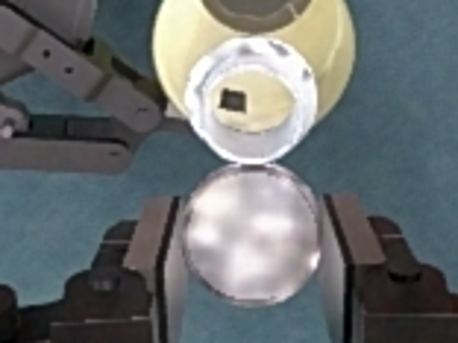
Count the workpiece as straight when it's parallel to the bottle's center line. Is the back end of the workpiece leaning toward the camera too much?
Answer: Yes

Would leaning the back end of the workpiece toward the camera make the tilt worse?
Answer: Yes

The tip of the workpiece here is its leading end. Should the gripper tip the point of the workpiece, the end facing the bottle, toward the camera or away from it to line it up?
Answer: Toward the camera

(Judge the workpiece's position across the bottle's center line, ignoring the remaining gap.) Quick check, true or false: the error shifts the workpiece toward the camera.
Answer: False

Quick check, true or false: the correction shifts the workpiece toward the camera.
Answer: True
